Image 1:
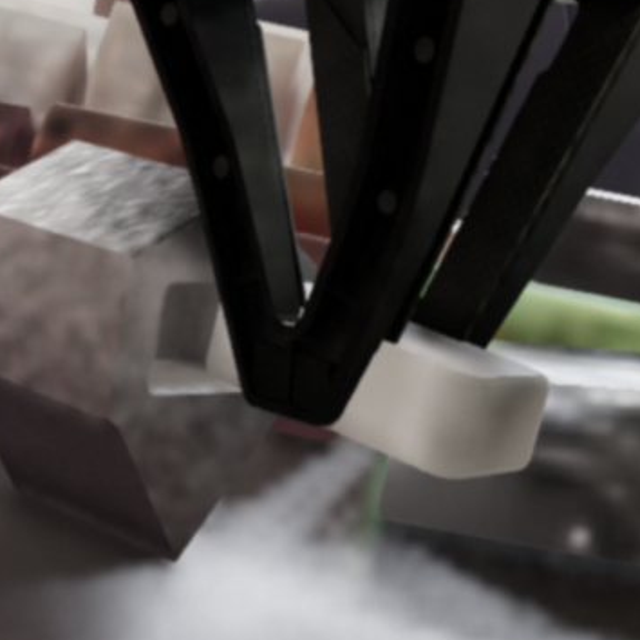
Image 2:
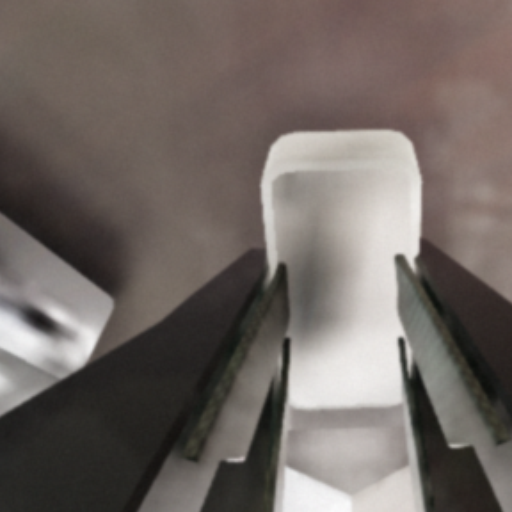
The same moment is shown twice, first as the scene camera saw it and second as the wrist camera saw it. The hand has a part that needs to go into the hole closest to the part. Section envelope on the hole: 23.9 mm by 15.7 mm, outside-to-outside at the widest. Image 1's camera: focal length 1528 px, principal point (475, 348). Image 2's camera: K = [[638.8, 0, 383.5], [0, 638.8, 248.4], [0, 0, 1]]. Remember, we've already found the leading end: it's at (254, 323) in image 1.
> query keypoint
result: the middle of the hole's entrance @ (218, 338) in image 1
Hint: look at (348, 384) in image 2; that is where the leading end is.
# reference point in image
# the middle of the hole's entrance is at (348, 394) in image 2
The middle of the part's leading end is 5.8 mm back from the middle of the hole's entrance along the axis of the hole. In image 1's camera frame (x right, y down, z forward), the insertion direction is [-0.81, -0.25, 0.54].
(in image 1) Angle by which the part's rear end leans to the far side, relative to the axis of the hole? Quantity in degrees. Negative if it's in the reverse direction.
2.1
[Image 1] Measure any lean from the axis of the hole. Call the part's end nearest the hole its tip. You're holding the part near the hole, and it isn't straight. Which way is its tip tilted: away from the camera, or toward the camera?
toward
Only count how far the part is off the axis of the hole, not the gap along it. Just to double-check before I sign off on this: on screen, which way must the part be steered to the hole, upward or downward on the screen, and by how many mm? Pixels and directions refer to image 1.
Downward, 3.5 mm
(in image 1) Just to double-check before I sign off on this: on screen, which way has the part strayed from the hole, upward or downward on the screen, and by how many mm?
Upward, 3.5 mm
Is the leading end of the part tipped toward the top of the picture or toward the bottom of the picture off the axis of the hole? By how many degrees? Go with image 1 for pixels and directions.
Up, 3.2°
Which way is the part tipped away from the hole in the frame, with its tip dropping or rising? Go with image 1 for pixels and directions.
rising
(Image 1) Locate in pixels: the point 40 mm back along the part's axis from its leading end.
(493, 422)
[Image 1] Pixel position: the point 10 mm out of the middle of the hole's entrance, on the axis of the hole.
(271, 357)
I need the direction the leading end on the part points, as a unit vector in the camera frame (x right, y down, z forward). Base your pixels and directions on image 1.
[-0.80, -0.31, 0.51]
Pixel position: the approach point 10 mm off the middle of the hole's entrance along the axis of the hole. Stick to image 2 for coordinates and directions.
(348, 351)
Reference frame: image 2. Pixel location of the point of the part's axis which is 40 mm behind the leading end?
(339, 159)
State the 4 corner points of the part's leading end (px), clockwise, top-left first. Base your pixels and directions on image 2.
(294, 362), (401, 358), (407, 410), (288, 414)
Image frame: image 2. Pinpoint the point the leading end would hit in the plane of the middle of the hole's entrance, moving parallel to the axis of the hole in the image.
(348, 409)
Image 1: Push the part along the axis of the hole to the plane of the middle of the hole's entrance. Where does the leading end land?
(224, 313)
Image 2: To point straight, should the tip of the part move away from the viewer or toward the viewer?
away
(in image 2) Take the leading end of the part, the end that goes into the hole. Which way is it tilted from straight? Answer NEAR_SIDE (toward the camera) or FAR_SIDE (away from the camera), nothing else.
NEAR_SIDE
